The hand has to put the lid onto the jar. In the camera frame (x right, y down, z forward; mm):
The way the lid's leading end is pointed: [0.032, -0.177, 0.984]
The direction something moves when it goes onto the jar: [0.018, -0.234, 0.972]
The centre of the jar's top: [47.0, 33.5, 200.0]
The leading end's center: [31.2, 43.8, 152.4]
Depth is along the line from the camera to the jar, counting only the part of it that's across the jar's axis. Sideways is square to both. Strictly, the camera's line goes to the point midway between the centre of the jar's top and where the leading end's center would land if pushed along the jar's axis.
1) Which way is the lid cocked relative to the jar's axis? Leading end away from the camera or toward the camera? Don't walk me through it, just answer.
Away
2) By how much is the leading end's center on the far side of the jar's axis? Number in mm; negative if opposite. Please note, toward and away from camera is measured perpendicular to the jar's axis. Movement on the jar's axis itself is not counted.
-7.2
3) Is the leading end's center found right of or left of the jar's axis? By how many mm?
Left, 13.0 mm
